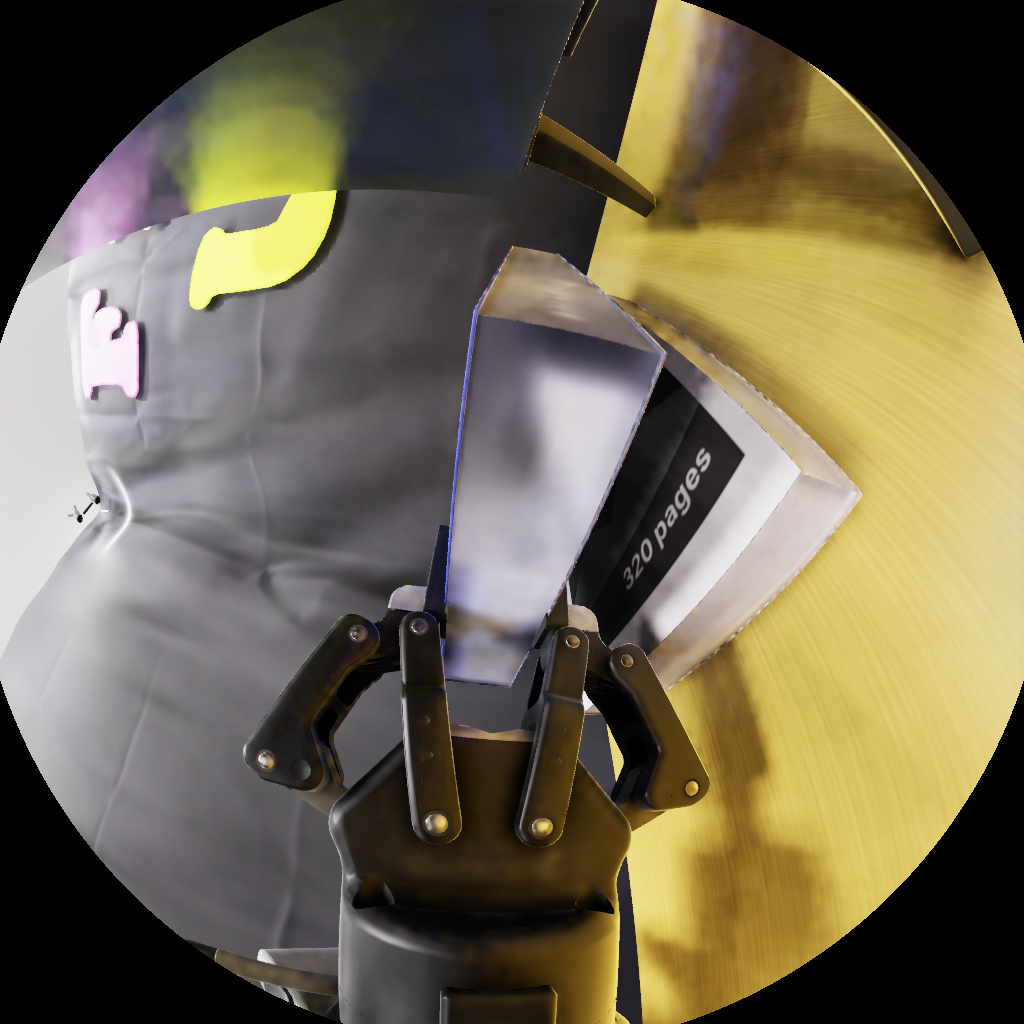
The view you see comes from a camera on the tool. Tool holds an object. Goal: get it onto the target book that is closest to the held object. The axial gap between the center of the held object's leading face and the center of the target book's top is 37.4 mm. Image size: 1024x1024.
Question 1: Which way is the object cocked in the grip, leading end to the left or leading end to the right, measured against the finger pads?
Right
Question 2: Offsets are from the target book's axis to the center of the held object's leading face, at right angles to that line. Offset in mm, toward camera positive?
11 mm
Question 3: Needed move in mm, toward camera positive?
-11 mm
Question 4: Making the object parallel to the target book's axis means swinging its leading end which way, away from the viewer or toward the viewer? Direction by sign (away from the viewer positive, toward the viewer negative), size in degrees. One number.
3
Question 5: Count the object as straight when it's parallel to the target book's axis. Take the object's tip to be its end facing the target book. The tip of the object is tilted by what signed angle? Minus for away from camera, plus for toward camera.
+3°
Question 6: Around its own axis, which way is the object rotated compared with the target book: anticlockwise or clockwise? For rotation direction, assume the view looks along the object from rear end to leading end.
Clockwise
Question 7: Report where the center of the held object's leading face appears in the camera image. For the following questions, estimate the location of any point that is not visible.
(542, 415)
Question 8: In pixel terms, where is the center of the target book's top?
(593, 451)
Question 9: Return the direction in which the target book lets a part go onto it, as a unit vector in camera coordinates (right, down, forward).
[0.98, 0.13, 0.15]
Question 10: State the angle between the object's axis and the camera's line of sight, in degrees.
82
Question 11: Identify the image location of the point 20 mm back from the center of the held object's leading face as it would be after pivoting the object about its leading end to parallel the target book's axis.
(507, 408)
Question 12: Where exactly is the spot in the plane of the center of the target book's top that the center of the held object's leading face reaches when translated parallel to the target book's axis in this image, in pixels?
(604, 427)
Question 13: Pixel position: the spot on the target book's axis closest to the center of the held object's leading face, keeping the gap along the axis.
(534, 440)
